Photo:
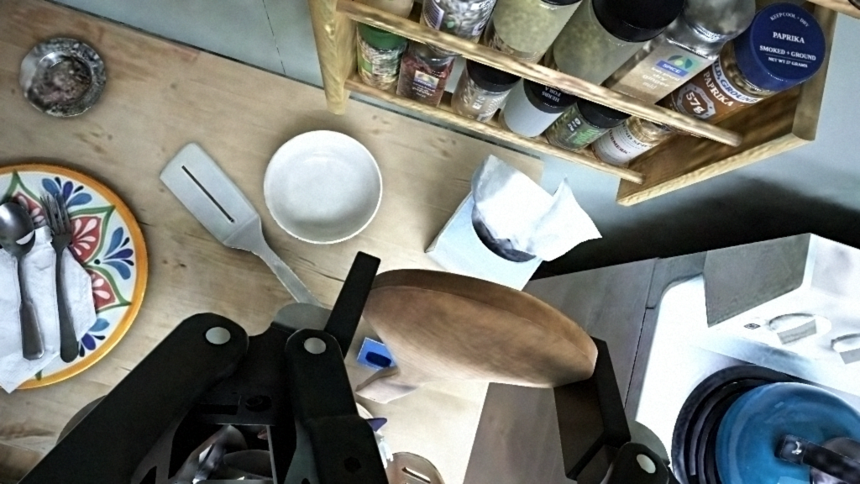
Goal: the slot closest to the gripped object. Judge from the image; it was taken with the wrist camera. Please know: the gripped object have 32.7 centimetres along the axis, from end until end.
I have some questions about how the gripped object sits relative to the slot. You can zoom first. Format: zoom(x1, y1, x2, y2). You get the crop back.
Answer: zoom(310, 300, 450, 440)
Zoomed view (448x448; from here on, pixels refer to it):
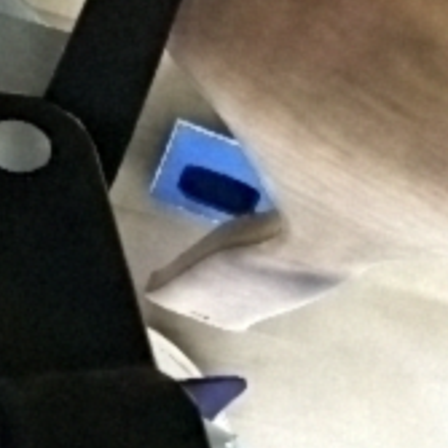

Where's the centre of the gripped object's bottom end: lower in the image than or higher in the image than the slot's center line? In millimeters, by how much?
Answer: 6.2 mm lower

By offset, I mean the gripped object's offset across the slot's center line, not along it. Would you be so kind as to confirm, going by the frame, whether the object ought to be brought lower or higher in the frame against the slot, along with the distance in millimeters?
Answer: Higher, 6.2 mm

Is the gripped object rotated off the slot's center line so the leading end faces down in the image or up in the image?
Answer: down

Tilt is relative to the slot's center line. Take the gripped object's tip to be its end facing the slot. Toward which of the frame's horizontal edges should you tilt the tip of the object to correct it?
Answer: Toward the top edge

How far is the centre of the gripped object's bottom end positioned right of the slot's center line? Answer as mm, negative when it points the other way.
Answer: -14.4

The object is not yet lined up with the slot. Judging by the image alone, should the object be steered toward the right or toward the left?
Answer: Toward the right

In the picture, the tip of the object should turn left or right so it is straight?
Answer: right

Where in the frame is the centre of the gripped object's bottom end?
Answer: (194, 302)

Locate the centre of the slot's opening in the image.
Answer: (218, 191)

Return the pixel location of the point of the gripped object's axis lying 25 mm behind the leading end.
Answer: (206, 295)

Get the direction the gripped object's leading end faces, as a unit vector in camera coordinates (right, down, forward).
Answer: [-0.21, 0.33, 0.92]

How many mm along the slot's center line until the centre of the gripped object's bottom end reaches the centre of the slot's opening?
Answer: Hard to tell when looking along the axis: roughly 173 to 241 mm. A side view would help.

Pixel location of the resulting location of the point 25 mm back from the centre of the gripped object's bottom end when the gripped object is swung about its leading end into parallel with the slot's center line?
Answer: (197, 318)

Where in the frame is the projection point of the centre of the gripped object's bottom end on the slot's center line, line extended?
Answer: (252, 275)

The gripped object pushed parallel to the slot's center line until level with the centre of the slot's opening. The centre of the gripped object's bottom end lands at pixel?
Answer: (180, 208)
